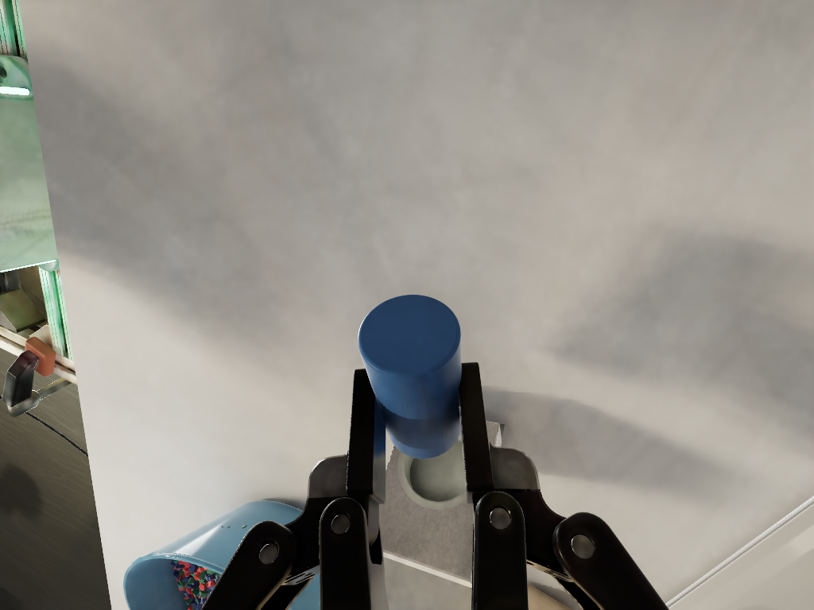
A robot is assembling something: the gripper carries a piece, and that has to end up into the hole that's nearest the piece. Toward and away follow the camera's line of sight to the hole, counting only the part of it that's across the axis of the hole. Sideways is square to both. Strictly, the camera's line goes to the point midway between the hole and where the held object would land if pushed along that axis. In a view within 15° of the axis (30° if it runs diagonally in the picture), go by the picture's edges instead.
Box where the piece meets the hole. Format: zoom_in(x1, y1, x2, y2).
zoom_in(300, 310, 550, 560)
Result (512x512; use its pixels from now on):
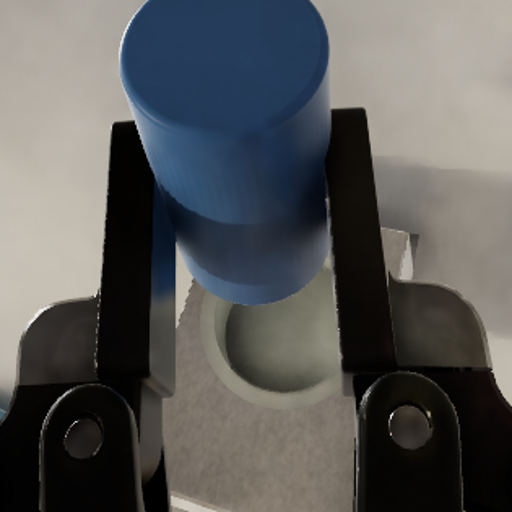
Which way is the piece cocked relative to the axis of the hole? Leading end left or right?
left
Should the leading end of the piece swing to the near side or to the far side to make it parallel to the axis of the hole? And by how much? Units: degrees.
near side, 2°
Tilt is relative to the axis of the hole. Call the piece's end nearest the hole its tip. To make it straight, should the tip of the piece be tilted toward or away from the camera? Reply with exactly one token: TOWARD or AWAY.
TOWARD
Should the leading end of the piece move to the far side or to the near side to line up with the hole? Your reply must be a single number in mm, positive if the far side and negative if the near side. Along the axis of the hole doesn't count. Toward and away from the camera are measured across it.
-7.1
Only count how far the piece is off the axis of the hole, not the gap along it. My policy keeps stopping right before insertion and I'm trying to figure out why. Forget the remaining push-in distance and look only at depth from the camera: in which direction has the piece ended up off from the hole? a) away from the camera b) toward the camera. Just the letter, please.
a
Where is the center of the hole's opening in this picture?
[284, 315]
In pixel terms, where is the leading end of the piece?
[254, 230]
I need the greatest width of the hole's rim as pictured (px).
148 px
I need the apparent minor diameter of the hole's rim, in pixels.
142 px
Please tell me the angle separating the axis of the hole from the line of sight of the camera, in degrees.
21°
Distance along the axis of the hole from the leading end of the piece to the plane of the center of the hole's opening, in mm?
24.7 mm
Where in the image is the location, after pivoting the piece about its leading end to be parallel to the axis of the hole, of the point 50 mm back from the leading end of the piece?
[188, 80]
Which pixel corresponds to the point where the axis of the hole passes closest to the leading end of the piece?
[262, 267]
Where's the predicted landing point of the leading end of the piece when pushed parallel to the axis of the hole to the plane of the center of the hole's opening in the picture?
[276, 280]
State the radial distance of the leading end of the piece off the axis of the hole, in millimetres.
7.3 mm
